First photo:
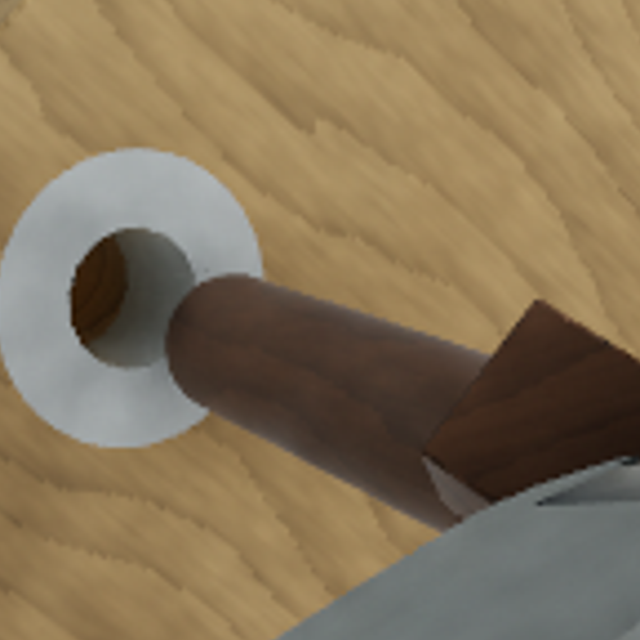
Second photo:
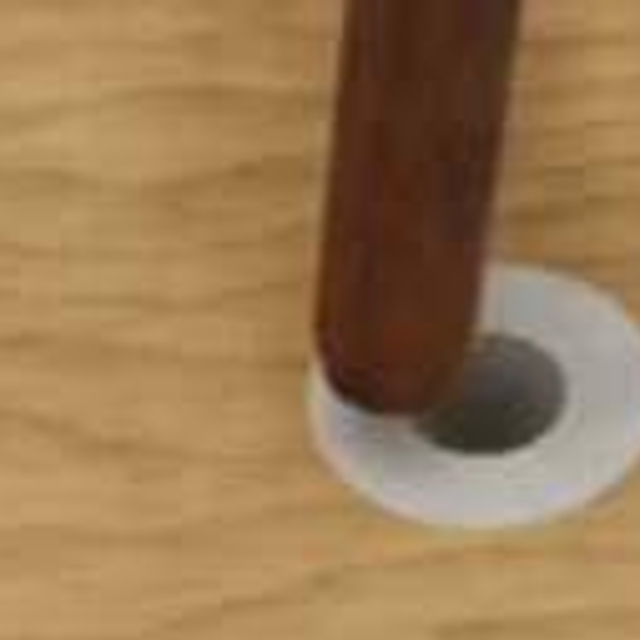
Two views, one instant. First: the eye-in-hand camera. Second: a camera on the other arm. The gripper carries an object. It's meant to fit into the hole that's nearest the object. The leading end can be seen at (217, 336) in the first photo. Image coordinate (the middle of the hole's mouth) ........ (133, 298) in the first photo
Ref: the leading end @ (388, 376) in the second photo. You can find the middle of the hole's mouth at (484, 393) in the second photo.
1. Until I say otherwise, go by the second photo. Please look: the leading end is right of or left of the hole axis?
Left
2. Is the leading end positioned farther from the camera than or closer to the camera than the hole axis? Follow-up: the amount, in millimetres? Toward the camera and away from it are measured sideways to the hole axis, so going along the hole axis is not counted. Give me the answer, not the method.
Closer, 1 mm
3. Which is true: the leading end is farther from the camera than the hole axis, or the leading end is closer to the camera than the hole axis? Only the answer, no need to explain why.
Closer
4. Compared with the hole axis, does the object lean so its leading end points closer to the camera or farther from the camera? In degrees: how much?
Closer, 7°
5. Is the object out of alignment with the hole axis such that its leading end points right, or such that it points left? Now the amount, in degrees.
Left, 8°
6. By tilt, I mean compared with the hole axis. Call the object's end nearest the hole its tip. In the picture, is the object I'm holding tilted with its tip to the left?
Yes
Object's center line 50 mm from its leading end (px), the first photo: (457, 439)
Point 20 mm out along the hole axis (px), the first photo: (252, 325)
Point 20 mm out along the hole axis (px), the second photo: (478, 165)
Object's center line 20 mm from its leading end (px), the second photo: (419, 118)
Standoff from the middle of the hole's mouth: 3 mm
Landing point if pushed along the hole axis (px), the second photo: (390, 414)
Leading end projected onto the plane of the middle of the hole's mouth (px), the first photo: (197, 331)
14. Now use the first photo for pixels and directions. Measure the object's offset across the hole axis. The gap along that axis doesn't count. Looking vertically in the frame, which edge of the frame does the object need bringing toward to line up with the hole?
The top edge
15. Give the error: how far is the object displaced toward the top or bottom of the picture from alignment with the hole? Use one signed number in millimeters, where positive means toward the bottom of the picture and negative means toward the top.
+1 mm
